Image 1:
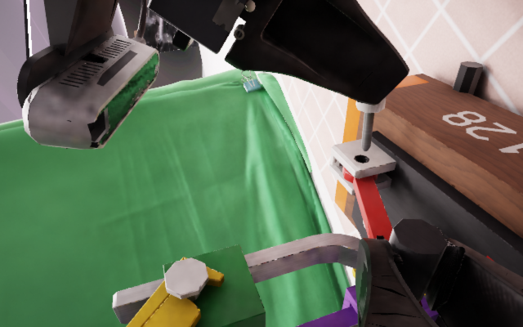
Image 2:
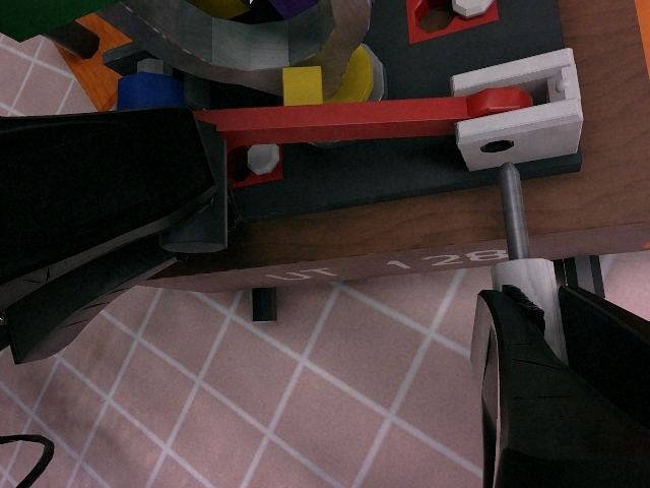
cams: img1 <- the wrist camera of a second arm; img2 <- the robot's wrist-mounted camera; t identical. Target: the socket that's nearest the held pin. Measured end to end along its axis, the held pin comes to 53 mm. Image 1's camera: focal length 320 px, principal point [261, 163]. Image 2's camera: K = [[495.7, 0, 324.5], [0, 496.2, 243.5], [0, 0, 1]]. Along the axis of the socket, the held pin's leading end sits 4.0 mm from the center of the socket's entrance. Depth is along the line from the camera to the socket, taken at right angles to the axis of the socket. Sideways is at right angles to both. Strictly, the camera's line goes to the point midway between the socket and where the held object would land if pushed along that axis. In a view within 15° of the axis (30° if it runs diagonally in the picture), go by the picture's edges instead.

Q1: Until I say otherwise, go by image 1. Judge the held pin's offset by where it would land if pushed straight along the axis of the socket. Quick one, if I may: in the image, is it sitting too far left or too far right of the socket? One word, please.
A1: right
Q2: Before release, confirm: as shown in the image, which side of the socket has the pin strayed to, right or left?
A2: Right
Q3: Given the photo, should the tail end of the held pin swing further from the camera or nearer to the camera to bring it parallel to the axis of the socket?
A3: further
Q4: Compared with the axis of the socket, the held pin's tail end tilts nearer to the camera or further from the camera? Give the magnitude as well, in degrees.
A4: nearer, 2°
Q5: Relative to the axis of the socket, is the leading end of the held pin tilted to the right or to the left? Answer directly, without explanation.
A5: right
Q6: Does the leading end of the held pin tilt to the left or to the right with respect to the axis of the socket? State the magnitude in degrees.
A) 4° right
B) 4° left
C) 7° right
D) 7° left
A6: A
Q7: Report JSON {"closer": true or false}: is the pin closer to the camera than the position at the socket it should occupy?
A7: {"closer": false}
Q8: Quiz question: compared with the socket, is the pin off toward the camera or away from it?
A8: Away from it
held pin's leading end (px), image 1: [365, 150]
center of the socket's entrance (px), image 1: [361, 159]
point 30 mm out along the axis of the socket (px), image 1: [370, 109]
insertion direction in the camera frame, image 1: [0.03, 0.82, 0.57]
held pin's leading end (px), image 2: [507, 163]
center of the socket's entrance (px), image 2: [496, 146]
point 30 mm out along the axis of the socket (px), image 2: [511, 264]
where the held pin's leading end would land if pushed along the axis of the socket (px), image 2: [505, 148]
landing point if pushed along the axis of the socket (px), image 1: [364, 156]
